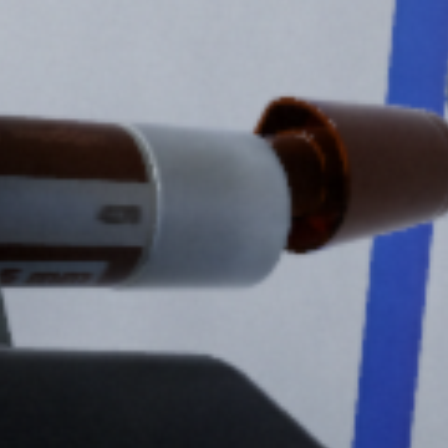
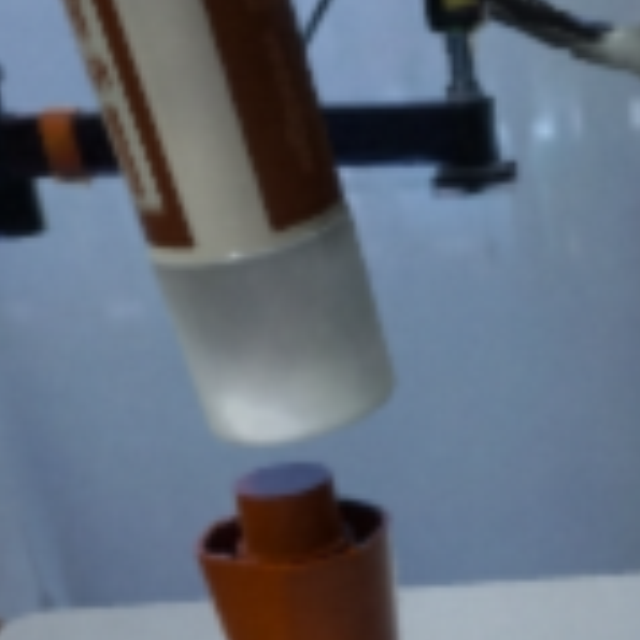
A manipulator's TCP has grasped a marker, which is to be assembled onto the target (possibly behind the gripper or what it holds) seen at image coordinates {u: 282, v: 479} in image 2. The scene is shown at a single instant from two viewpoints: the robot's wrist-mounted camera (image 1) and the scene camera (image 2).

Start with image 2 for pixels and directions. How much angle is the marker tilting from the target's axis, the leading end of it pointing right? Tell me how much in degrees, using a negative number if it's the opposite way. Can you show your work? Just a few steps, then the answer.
Leading end at (304, 405)
30 mm back along its center line: (195, 54)
If it were straight, that would be at (232, 44)
The difference has a component of 38.6 px left
At about 12.43 px/mm, that's 38.6 / 12.43 = 3.1 mm
Its rear end leans asin(3.1 / 30) = 6° that way, so its leading end points right
Final answer: 6

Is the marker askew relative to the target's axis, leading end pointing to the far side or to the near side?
far side

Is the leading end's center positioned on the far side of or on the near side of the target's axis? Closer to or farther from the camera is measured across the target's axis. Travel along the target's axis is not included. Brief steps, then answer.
Image 2: leading end at (304, 405), target at (282, 479)
Image 1: leading end at (238, 208), target at (256, 177)
Let g be the gap along the axis, d the offset away from image 2's camera, and s the offset to the right in image 2
s ≈ 3.3 mm
In image 2 it looks 6.3 mm out along the axis: 0.95 g + 0.31 d = 6.3
In image 1 it looks 2.3 mm out along the axis: 0.73 g - 0.68 d - 0.01 s = 2.3
Solving: g = 5.7 mm, d = 2.7 mm
Final answer: far side
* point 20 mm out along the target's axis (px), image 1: (117, 188)
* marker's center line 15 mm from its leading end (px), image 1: (124, 204)
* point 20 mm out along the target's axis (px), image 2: (235, 256)
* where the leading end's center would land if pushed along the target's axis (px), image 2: (315, 464)
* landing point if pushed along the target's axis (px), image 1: (276, 205)

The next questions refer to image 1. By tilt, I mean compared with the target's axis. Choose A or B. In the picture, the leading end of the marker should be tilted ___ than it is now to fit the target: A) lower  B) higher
B

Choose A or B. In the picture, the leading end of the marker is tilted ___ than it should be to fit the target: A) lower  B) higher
A
